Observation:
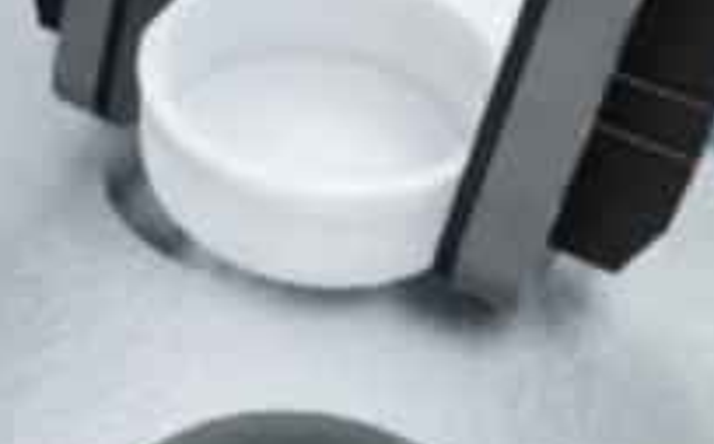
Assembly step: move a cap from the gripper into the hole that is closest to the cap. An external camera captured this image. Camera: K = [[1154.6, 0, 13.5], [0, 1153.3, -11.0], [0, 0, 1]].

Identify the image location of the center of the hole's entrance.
(267, 164)

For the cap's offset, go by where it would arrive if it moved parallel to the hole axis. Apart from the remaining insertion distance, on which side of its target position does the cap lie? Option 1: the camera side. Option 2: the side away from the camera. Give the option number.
1

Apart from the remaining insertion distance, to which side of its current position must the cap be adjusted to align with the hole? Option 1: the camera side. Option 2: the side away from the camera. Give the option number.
2

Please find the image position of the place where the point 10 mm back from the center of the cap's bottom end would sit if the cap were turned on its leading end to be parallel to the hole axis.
(317, 81)

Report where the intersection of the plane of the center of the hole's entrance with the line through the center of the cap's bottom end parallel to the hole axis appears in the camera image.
(308, 193)

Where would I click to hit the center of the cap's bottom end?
(310, 167)

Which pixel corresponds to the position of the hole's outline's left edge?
(103, 149)

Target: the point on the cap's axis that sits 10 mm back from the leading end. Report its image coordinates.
(320, 87)

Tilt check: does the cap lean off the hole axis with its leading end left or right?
Left

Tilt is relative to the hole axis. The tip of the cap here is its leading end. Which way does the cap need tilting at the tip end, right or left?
Right

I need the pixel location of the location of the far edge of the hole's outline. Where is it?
(275, 69)

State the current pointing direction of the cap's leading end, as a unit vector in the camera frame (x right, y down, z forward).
[0.07, 0.80, 0.59]

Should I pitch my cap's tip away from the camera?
No.

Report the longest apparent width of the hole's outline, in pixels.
344 px

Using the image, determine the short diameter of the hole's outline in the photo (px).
216 px
